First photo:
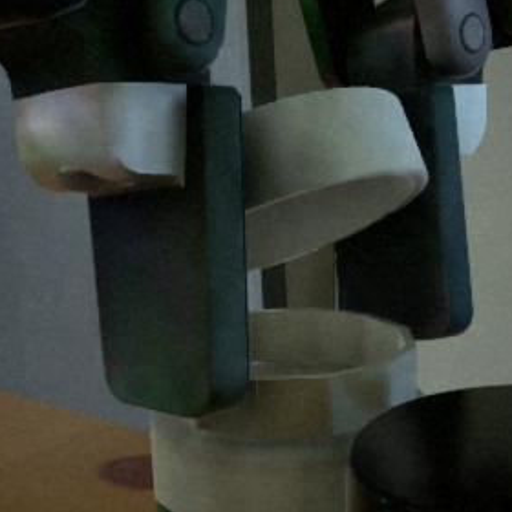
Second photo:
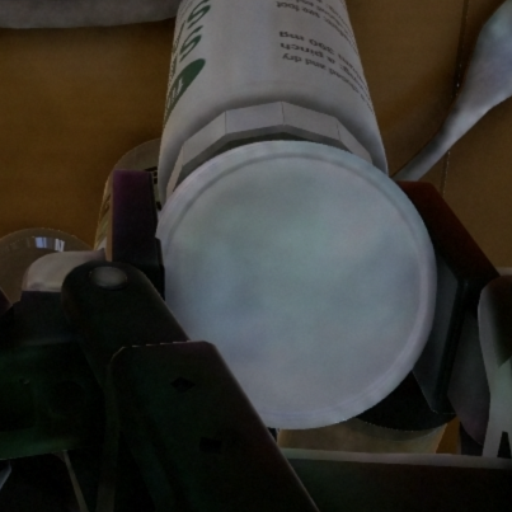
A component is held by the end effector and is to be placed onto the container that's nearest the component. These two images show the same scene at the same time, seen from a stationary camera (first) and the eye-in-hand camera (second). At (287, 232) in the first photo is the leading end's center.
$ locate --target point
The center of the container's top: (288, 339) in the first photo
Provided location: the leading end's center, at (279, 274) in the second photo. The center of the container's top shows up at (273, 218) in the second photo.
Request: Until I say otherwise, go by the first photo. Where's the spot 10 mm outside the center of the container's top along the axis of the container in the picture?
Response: (286, 271)
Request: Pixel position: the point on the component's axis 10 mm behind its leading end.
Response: (263, 166)
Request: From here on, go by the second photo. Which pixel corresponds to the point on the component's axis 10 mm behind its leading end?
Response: (291, 283)
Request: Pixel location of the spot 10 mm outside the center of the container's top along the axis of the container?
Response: (276, 252)
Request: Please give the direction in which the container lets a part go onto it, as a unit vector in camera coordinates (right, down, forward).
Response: [0.12, -0.50, 0.86]
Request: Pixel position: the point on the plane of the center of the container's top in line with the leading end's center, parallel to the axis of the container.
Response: (274, 219)
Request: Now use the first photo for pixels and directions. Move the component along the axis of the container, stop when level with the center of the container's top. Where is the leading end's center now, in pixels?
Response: (290, 339)
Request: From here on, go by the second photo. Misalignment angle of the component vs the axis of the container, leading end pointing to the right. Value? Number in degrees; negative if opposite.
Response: -9
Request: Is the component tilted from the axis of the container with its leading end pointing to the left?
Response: yes
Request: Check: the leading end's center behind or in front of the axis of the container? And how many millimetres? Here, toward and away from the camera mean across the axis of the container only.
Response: behind, 0.2 mm
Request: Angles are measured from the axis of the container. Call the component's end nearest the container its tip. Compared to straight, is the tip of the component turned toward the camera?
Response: No
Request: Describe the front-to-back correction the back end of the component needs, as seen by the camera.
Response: Leaning away from the camera
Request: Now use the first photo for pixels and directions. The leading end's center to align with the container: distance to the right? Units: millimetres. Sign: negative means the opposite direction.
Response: -0.2
